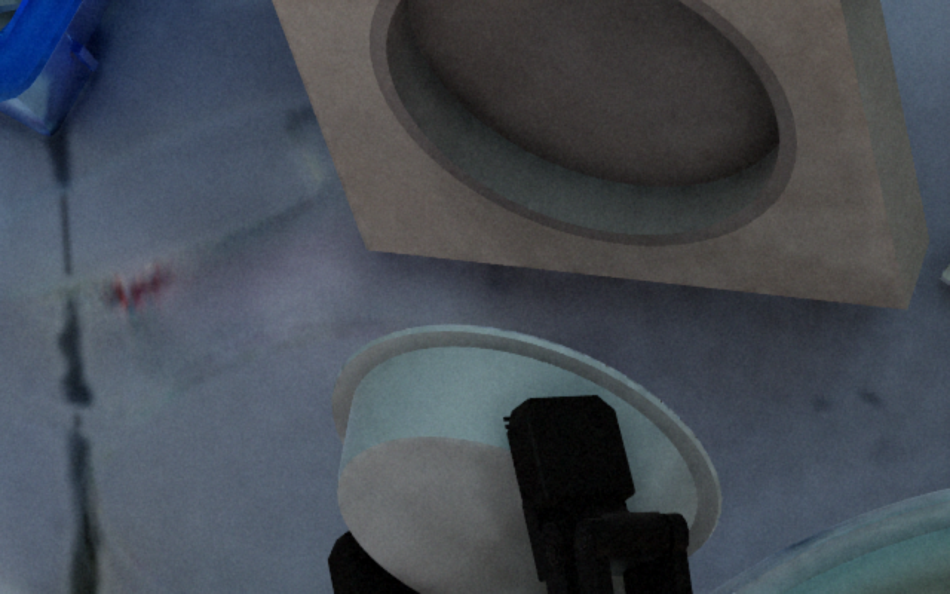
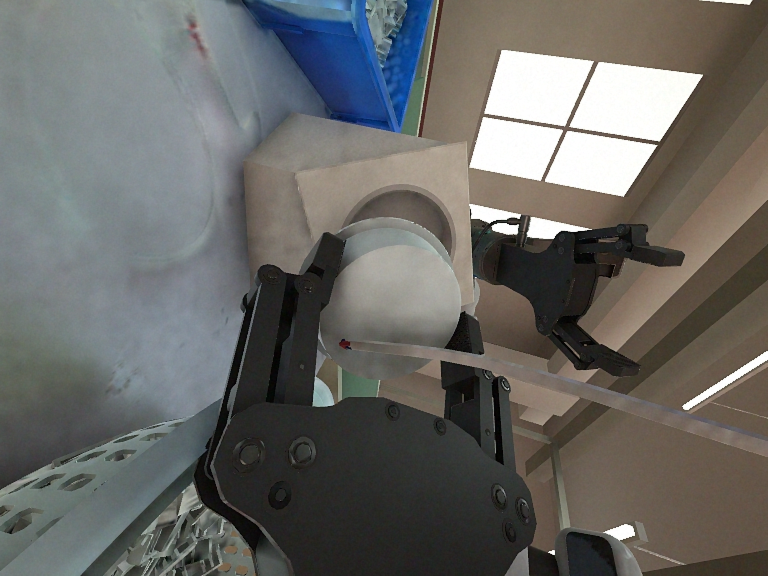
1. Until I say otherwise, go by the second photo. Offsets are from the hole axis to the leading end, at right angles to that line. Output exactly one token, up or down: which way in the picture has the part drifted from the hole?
down
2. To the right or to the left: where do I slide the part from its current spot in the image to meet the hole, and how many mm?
To the right, 30 mm
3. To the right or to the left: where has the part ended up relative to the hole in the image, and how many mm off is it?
To the left, 30 mm
